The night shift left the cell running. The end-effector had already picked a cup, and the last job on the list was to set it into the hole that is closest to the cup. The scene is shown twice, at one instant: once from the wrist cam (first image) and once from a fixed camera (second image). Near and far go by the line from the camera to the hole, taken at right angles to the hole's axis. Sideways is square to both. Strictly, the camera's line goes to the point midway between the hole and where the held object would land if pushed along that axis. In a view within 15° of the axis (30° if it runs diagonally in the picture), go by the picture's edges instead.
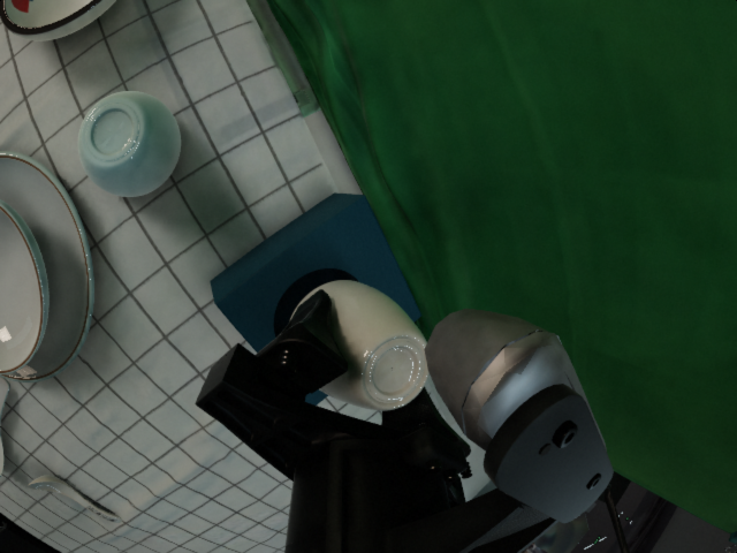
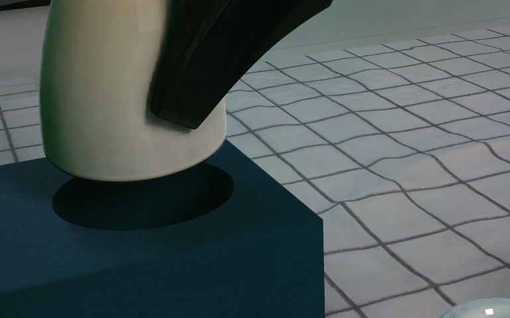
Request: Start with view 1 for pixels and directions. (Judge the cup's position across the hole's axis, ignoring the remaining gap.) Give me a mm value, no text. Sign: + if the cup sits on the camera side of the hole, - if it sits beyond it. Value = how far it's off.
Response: -3.2
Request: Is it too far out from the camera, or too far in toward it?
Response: Too far out from the camera, 3.2 mm.
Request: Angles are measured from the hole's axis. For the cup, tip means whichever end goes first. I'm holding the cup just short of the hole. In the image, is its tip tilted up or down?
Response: Down
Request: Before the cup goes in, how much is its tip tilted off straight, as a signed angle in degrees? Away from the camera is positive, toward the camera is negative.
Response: +11°
